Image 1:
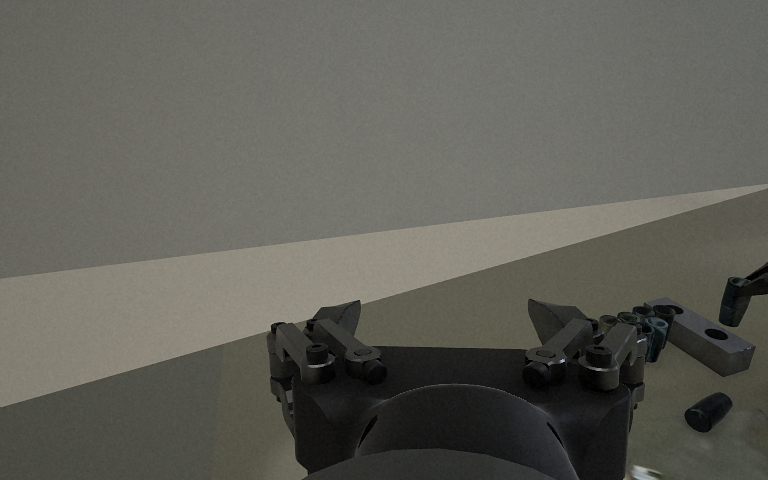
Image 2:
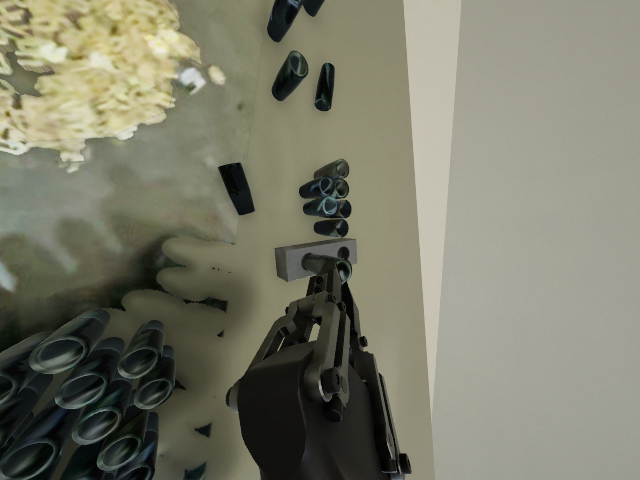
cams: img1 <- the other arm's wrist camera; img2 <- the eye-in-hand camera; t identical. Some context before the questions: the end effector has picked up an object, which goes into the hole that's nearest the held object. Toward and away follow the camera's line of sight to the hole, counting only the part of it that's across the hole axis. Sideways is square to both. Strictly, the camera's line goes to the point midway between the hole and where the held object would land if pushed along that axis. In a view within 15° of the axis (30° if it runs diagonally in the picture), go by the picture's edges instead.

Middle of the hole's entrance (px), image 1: [716, 334]
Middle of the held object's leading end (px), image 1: [728, 322]
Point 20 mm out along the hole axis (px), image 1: [720, 320]
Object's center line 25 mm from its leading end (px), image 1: [734, 303]
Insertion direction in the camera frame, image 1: [0.06, 0.92, 0.40]
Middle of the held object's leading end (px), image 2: [311, 262]
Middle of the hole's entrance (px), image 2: [309, 261]
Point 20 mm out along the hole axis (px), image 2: [318, 264]
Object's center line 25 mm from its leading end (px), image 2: [324, 266]
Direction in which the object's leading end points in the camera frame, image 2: [-0.56, -0.06, 0.83]
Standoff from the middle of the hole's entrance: 26.4 mm
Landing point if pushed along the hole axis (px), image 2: [300, 258]
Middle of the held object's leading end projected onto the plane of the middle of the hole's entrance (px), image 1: [722, 341]
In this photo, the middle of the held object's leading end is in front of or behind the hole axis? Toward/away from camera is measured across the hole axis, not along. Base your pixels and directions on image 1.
In front
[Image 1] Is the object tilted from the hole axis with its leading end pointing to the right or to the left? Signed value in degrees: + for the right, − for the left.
-1
